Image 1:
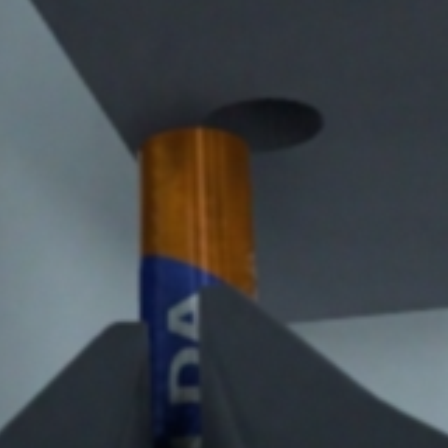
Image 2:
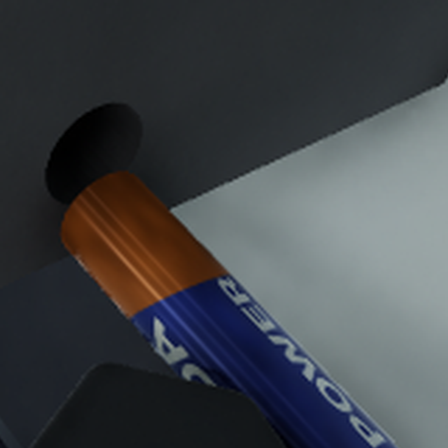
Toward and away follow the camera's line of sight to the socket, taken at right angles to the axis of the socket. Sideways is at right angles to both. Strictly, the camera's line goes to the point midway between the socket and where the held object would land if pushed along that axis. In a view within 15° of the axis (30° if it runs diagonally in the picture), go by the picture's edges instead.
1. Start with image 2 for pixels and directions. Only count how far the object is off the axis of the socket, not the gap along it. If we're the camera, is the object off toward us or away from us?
away from us
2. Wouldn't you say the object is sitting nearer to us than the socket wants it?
No
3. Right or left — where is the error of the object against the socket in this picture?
Left
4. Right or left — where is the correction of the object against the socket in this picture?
Right
